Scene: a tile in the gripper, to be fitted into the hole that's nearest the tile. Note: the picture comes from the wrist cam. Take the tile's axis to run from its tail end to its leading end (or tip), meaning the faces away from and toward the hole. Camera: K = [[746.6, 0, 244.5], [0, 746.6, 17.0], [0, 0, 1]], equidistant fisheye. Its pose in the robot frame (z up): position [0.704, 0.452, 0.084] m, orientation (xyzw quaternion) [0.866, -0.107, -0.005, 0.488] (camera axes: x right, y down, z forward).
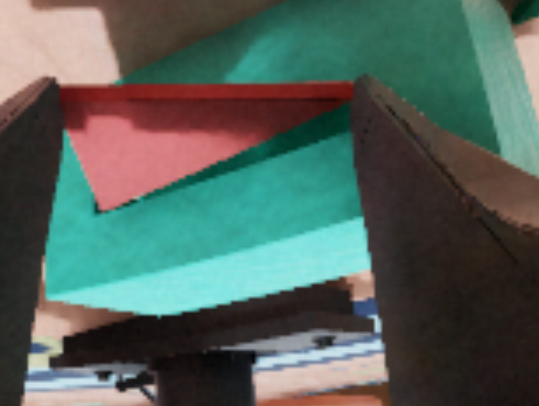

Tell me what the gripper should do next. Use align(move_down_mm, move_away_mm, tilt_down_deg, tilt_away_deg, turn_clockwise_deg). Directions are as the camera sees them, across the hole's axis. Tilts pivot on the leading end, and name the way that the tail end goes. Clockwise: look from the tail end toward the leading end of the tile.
align(-0.5, 3.3, 1, -10, 0)
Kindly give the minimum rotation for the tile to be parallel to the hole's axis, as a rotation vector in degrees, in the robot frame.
[6, 3, -8]
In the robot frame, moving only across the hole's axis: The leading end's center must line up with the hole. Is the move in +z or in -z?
-z
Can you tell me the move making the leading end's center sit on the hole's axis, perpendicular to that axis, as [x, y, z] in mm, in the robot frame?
[-2.3, -1.1, -2.2]
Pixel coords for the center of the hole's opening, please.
x=219, y=159
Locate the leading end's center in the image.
x=210, y=158
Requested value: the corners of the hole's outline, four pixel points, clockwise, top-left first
x=92, y=187, x=378, y=82, x=385, y=118, x=93, y=216
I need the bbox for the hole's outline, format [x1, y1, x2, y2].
[92, 82, 385, 216]
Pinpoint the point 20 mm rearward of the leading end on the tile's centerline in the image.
x=143, y=130
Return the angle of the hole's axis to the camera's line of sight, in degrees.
41
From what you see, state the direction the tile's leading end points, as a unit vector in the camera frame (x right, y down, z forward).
[0.70, 0.41, 0.58]
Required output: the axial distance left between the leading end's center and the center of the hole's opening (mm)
7
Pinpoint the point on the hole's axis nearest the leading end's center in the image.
x=201, y=152
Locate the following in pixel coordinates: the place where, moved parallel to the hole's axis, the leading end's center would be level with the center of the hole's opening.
x=228, y=164
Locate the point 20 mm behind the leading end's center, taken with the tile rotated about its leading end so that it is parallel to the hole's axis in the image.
x=152, y=135
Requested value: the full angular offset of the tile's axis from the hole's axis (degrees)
10
